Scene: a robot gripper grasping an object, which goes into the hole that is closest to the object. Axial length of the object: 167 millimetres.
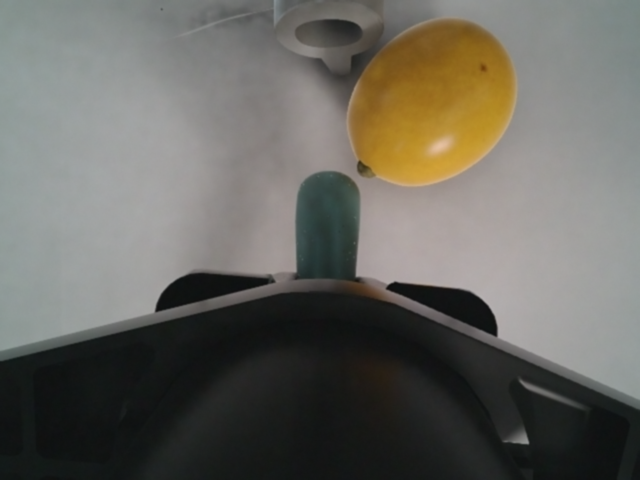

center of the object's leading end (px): (330, 171)
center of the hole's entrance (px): (328, 34)
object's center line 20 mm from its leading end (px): (327, 224)
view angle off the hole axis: 62.9 degrees
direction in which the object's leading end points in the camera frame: [0.06, -1.00, 0.03]
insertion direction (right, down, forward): [0.00, -1.00, -0.03]
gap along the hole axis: 51.5 mm
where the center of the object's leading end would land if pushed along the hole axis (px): (330, 34)
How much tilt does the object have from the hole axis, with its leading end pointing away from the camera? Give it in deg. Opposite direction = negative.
+3.5
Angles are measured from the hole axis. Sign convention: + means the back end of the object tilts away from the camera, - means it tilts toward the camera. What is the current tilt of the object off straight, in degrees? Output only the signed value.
-3.5
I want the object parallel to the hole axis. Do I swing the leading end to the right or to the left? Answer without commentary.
left
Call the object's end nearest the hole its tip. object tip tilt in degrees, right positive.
3.6
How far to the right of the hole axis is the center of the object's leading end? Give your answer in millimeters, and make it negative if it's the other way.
+0.7
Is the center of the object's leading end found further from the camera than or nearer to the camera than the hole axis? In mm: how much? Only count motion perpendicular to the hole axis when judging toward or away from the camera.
nearer, 0.1 mm
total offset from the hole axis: 0.7 mm
